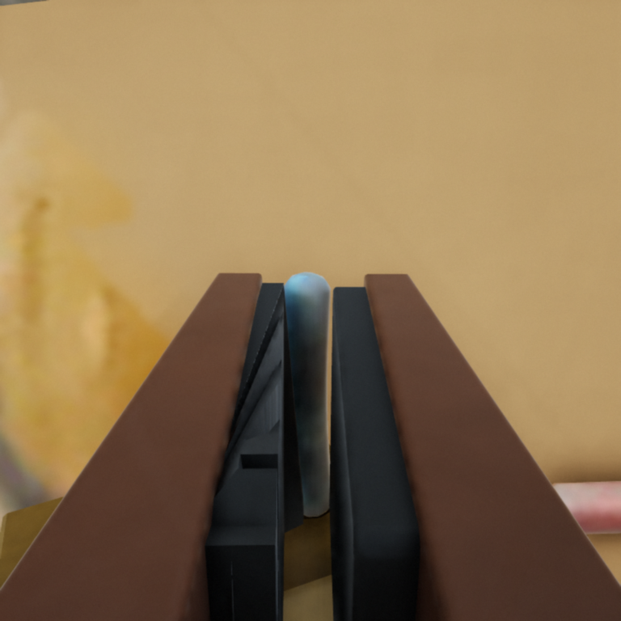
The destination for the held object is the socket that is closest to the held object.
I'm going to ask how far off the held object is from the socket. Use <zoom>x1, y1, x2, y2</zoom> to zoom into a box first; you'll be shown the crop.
<zoom>220, 260, 520, 560</zoom>
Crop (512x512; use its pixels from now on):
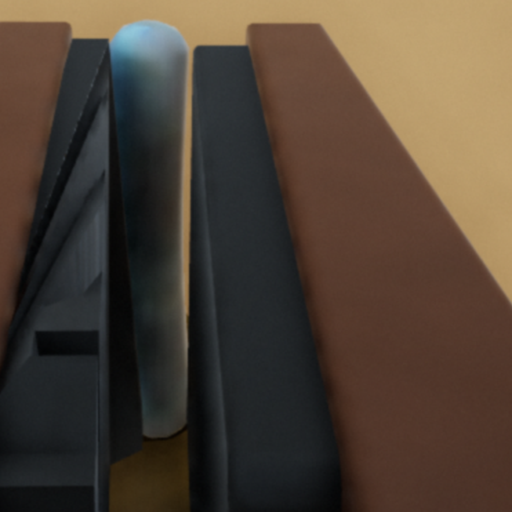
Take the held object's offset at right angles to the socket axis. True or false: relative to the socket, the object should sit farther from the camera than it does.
True
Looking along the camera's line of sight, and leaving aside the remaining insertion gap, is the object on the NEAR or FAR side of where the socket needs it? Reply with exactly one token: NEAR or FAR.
NEAR
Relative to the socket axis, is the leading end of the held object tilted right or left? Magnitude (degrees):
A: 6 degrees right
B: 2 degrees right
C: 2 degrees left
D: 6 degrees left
D
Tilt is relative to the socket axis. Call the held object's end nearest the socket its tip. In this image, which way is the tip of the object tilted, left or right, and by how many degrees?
Left, 6 degrees
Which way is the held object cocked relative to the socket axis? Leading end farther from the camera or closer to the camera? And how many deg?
Farther, 2 degrees
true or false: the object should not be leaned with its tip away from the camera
true
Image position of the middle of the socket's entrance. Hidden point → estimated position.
[159, 413]
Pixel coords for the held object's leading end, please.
[158, 424]
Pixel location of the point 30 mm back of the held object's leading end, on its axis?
[148, 29]
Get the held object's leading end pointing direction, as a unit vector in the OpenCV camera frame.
[0.02, 0.90, 0.44]
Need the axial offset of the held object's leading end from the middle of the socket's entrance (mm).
1.5 mm
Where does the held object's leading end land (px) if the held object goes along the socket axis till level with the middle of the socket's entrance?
[161, 441]
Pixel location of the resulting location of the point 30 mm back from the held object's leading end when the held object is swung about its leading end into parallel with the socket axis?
[93, 28]
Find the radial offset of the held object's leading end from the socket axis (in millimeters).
2.9 mm
